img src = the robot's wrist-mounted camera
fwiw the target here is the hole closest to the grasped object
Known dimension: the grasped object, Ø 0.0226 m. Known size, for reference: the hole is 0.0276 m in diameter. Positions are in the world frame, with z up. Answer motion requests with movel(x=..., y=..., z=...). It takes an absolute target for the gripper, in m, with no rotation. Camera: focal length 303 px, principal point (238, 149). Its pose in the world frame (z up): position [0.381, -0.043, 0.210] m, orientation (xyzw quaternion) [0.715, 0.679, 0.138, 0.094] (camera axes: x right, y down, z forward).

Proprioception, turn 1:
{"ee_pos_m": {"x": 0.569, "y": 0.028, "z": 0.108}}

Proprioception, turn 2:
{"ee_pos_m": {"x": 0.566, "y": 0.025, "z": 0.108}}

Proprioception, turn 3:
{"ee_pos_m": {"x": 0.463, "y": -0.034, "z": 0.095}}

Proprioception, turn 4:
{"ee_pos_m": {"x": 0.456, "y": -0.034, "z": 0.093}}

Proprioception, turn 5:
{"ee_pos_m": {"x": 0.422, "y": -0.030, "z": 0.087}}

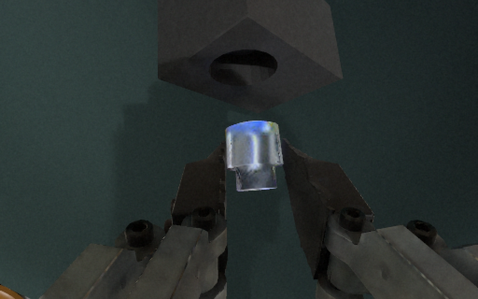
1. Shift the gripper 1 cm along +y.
movel(x=0.422, y=-0.020, z=0.087)
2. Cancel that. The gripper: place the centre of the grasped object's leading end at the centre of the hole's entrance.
movel(x=0.399, y=-0.032, z=0.083)
